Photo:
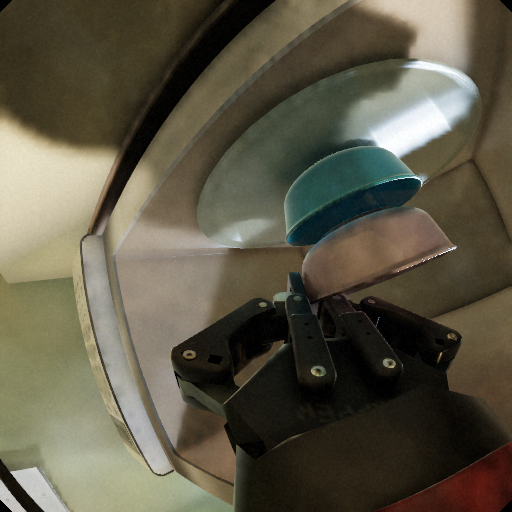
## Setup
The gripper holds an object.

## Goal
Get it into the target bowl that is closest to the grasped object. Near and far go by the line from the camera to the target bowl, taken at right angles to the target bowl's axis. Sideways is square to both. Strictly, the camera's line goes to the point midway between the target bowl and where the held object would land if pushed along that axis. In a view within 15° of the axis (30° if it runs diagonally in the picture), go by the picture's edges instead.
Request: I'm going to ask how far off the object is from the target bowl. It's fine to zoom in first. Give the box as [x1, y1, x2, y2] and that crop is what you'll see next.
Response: [190, 90, 490, 390]
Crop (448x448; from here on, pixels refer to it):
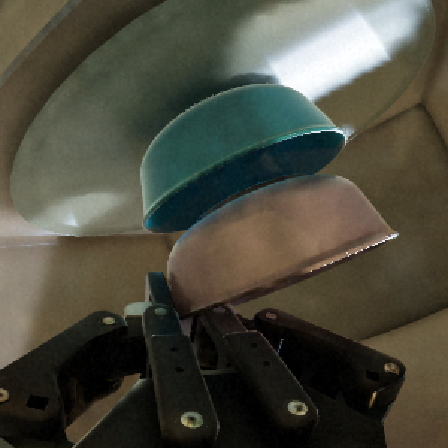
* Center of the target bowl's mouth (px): [248, 188]
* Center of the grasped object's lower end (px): [254, 206]
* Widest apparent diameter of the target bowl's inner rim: 216 px
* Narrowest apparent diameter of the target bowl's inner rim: 51 px
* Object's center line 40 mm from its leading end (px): [284, 284]
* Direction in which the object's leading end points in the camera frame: [-0.27, -0.92, 0.28]
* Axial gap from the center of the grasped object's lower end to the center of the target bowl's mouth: 10.9 mm
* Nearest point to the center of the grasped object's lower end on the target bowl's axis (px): [256, 208]
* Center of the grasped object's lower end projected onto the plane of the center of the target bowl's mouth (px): [245, 186]
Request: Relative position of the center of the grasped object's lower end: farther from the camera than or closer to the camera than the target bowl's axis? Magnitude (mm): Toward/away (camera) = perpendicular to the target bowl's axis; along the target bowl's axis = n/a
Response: Hard to tell from this view: probably between 17.0 mm closer and 2.0 mm closer. I'd look again from closer, or from another side.
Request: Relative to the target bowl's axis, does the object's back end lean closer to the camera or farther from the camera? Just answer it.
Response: Closer
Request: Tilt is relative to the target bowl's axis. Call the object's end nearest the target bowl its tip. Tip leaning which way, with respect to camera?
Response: Away from the camera.
